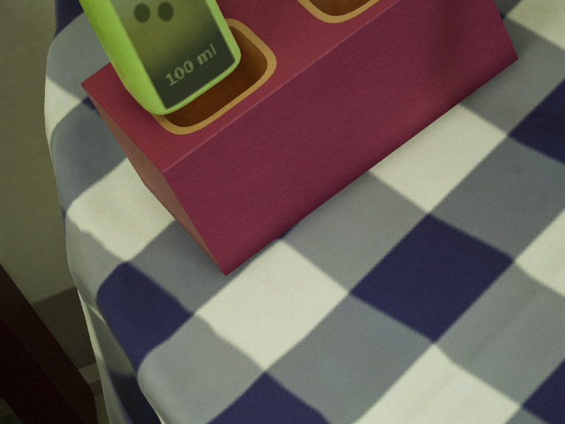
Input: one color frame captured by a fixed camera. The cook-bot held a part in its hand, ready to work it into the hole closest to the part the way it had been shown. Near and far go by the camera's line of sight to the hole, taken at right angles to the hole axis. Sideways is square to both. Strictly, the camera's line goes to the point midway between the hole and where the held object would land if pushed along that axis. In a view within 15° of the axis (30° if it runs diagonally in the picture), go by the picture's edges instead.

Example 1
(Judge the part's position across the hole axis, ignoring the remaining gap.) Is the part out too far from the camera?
Yes
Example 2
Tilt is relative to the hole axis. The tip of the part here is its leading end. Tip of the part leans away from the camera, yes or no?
No
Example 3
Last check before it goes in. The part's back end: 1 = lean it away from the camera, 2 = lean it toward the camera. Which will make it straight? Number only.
2
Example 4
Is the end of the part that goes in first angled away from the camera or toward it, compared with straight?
toward
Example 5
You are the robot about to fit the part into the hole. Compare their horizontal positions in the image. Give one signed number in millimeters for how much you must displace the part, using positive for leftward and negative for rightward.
-5.9 mm
